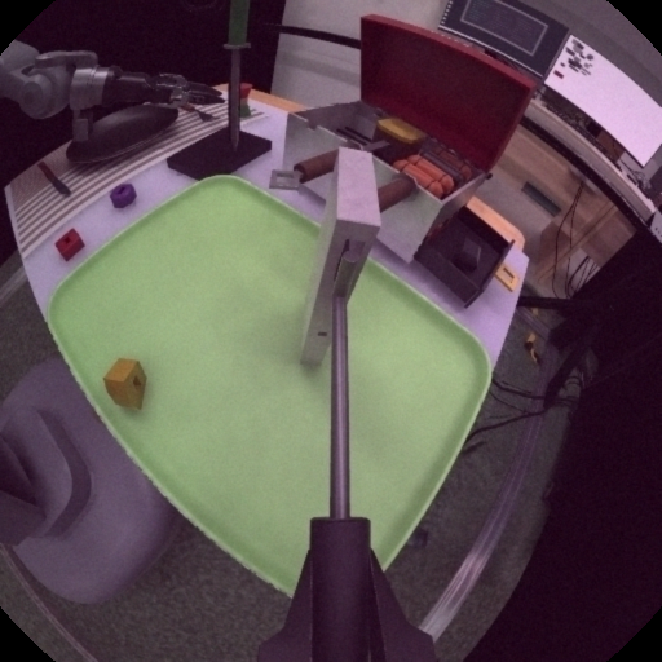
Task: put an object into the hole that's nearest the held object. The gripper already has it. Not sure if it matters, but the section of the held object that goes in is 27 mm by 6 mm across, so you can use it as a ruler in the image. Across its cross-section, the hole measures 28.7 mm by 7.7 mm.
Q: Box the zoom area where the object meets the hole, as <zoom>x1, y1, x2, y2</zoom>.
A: <zoom>130, 200, 490, 560</zoom>
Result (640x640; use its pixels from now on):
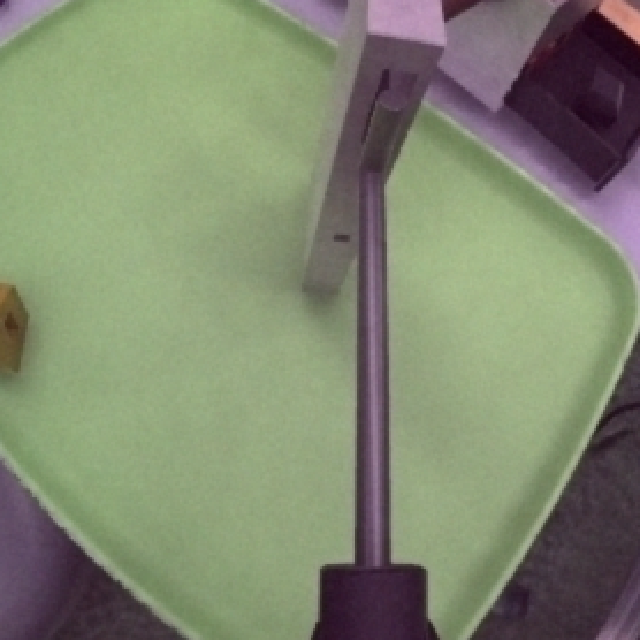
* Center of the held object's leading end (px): (379, 132)

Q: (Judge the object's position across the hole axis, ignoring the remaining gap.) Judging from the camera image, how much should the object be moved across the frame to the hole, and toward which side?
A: 1.5 mm toward the right

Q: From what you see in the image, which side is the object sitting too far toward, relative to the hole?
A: The left
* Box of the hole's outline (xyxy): [361, 69, 417, 148]

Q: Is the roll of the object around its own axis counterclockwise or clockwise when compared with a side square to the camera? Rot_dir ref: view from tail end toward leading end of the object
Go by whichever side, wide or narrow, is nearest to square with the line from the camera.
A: Clockwise
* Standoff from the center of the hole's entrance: 5.8 mm
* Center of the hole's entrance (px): (386, 112)

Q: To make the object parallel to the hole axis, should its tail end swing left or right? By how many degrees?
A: Left, 2°

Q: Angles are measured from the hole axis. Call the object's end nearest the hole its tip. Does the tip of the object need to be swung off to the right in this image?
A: Yes.
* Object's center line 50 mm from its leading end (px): (383, 341)
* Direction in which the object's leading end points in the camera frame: [0.01, -0.85, 0.53]

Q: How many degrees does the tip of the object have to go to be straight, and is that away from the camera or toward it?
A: 5°, toward the camera

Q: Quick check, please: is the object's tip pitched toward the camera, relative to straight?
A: No
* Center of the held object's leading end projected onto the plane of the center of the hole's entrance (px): (379, 112)
